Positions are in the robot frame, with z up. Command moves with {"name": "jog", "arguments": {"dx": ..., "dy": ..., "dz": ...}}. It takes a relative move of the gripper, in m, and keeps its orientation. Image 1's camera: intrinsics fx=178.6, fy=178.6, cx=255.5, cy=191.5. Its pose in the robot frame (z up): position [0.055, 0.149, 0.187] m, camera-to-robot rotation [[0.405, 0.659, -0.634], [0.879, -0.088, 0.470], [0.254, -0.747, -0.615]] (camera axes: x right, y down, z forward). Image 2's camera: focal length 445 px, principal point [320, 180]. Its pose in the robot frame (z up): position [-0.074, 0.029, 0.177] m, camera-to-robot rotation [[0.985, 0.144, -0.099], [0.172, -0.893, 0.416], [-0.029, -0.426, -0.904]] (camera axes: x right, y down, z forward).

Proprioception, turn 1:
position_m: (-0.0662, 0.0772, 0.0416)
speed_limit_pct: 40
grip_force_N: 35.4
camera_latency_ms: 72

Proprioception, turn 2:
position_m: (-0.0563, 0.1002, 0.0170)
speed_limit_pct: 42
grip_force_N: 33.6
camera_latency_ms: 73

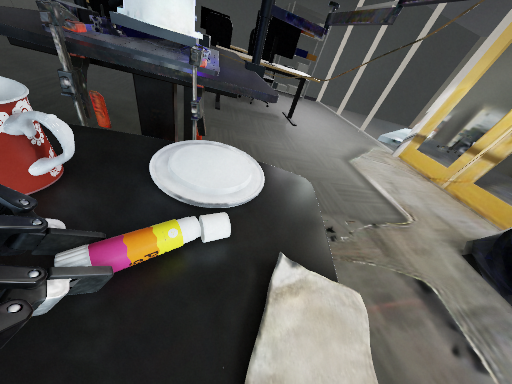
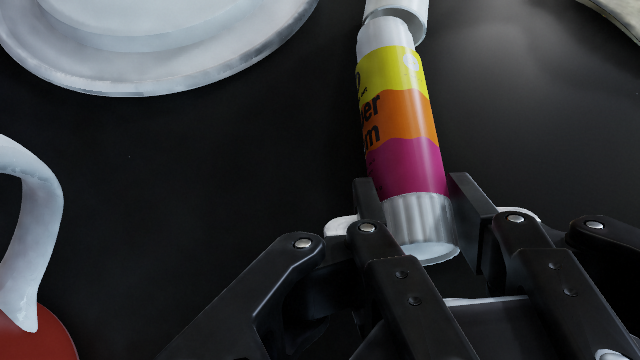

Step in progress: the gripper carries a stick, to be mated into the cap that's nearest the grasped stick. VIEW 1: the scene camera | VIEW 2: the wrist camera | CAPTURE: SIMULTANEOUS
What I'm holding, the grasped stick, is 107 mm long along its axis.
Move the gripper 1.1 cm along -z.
{"name": "jog", "arguments": {"dx": 0.0000, "dy": 0.0000, "dz": -0.0110}}

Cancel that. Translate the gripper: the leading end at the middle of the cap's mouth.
{"name": "jog", "arguments": {"dx": 0.0047, "dy": 0.0044, "dz": -0.0008}}
